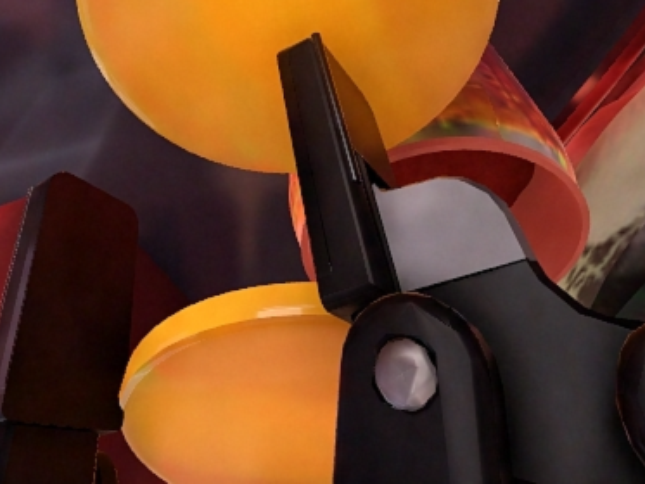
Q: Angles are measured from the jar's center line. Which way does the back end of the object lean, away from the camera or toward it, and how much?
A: Toward the camera, 3 degrees.
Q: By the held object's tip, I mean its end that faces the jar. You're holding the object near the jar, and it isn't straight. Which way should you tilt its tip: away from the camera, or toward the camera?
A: toward
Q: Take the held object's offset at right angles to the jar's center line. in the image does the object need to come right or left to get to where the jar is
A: right
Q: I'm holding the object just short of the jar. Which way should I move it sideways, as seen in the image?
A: Right.
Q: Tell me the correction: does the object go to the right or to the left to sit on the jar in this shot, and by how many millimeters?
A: To the right, 28 millimeters
